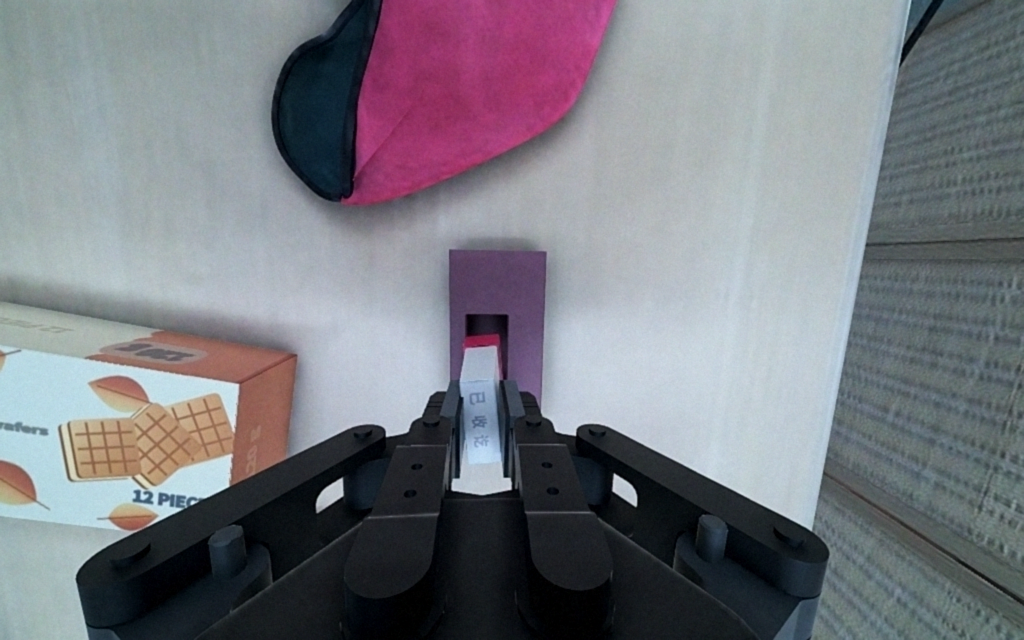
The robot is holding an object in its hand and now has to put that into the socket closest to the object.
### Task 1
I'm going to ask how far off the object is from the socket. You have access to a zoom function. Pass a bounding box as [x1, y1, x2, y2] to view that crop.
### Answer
[400, 290, 560, 450]
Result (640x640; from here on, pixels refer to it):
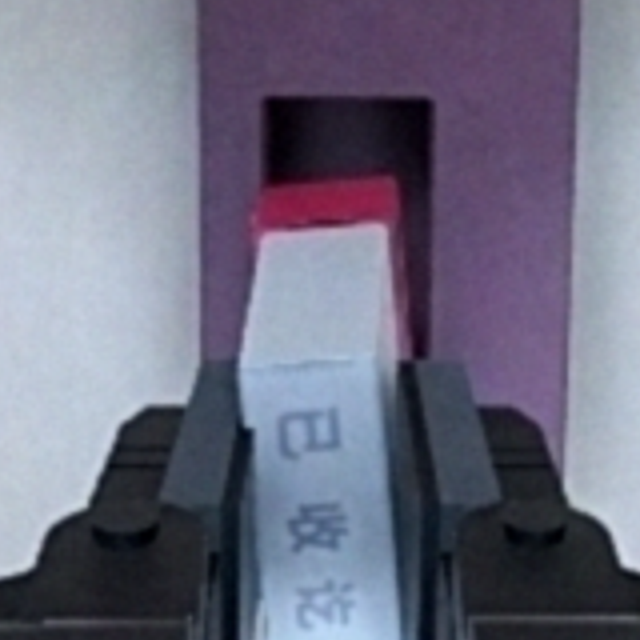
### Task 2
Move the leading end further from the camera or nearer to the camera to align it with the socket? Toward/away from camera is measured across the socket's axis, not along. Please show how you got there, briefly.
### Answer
Leading end at (342,319), socket at (346,253)
Gap along the axis ≈ 7.9 mm
Pushed straight in, it lands at (343,302)
Its miss has a component of 49.7 px further from the camera
Scale that way ≈ 6.98 px/mm
Offset = 49.7 / 6.98 = 7.1 mm
Final answer: nearer
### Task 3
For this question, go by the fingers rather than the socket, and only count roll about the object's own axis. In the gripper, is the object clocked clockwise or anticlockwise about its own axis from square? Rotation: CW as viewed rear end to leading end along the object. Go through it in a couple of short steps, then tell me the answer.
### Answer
Across its leading end, its midline runs from (276,325) to (408,314)
Square in the fingers, that would run from (275,318) to (408,320)
So it's rolled about 6° anticlockwise
Final answer: anticlockwise
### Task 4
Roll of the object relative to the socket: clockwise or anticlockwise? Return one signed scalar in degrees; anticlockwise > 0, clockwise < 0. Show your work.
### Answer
Across its leading end, its midline runs from (276,325) to (408,314)
Matched to the socket, that would run from (275,319) to (408,320)
So it's rolled about 6° anticlockwise
Final answer: 6
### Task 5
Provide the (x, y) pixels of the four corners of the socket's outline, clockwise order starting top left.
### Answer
(260,95), (435,97), (429,404), (261,404)
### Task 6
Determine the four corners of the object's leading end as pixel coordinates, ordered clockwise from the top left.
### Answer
(262,187), (396,175), (419,447), (289,459)
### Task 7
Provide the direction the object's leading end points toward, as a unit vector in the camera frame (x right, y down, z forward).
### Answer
[-0.04, -0.17, 0.99]
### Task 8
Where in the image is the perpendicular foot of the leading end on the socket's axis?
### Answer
(346,268)
